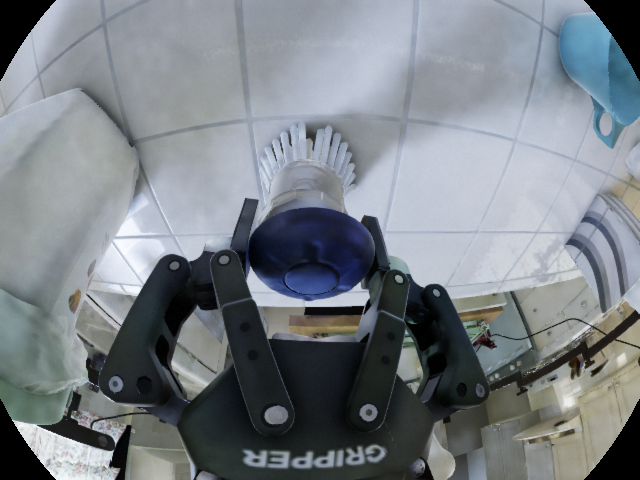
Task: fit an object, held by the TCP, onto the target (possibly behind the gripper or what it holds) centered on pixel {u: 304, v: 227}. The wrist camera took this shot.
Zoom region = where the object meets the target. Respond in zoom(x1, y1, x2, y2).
zoom(240, 100, 440, 300)
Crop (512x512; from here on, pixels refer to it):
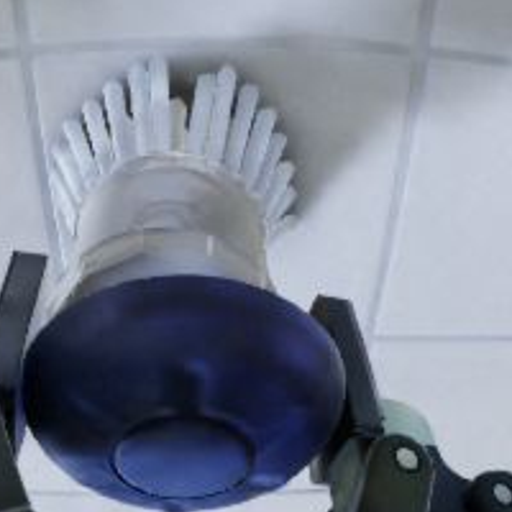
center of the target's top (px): [166, 325]
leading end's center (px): [182, 399]
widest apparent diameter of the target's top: 230 px
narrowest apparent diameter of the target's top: 171 px
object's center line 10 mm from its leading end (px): [182, 443]
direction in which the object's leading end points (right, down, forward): [-0.03, -0.71, 0.70]
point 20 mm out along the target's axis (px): [162, 392]
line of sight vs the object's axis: 49°
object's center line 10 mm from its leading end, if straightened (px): [181, 443]
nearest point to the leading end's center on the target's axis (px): [161, 425]
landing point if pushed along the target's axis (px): [184, 299]

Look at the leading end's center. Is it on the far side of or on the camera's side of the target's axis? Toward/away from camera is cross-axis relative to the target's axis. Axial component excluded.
camera's side

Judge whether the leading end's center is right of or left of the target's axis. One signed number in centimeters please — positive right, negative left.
0.38

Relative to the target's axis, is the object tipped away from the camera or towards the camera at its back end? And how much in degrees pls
1° away
